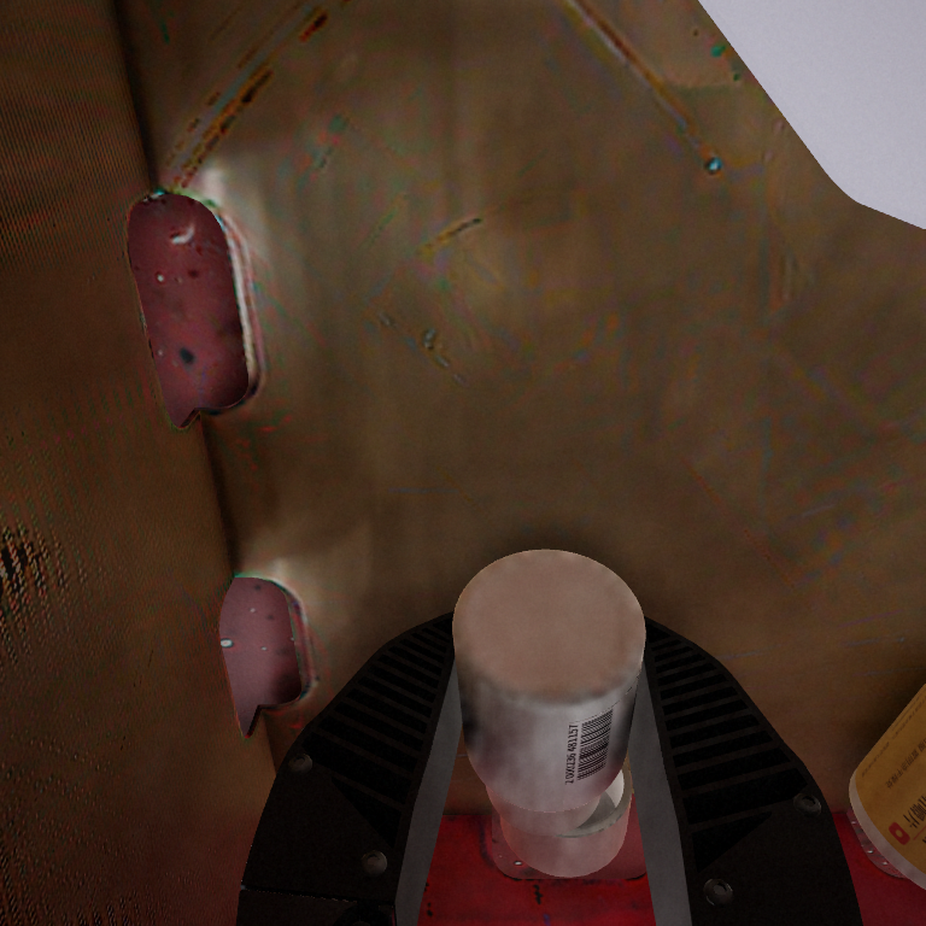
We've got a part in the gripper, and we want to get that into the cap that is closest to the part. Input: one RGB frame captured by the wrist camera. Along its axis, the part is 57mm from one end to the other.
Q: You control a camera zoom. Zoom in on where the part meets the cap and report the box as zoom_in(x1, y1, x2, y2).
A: zoom_in(340, 436, 830, 926)
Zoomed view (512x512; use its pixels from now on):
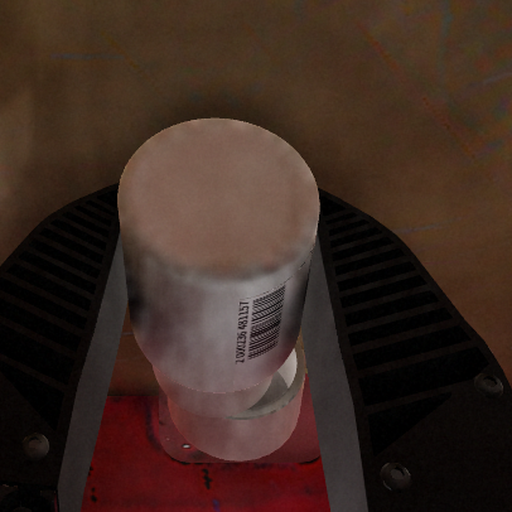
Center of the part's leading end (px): (212, 355)
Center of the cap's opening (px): (234, 355)
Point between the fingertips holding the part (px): (216, 229)
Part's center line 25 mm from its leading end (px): (214, 292)
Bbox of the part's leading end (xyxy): [151, 299, 274, 417]
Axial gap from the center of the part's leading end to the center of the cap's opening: 3 mm
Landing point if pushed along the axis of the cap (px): (212, 365)
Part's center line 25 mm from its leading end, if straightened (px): (215, 270)
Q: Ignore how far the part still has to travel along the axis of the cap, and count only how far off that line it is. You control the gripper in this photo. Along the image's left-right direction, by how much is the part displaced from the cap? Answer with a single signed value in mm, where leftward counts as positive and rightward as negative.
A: +5 mm
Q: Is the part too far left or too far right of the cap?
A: left
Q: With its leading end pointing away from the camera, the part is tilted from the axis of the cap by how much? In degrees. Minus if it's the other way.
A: 12
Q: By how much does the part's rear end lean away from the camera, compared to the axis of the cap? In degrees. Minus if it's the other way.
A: -12
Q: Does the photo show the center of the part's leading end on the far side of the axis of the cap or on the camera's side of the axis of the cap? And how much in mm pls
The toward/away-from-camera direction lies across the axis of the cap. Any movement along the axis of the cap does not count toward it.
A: 3 mm to the camera's side
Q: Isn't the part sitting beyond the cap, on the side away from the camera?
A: No
